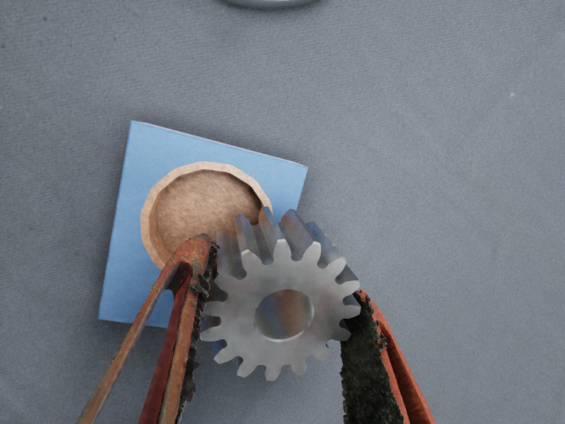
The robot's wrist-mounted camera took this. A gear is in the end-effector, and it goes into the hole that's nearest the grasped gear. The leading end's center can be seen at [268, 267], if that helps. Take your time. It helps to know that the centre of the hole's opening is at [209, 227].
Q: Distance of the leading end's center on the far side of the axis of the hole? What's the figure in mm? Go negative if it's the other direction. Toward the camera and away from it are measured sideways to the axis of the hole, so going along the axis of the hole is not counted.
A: 10
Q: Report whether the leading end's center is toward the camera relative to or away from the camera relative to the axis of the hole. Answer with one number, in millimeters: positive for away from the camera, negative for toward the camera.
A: 10
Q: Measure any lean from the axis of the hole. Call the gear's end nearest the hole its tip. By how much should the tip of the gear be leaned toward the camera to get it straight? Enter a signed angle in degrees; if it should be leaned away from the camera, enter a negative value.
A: -6°
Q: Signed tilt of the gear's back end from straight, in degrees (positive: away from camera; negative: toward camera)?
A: +6°
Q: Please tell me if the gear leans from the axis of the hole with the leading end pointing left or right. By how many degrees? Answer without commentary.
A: Left, 2°
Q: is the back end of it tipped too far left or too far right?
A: right
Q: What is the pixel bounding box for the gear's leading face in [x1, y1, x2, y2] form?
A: [201, 206, 329, 321]
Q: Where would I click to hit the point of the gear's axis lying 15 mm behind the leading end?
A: [276, 293]
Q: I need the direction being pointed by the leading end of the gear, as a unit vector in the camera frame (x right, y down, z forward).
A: [-0.20, -0.33, 0.92]
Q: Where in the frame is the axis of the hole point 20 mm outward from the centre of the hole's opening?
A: [206, 245]
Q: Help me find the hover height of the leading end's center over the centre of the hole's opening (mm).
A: 20 mm
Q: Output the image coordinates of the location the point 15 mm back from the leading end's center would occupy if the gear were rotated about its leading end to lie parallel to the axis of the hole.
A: [275, 288]
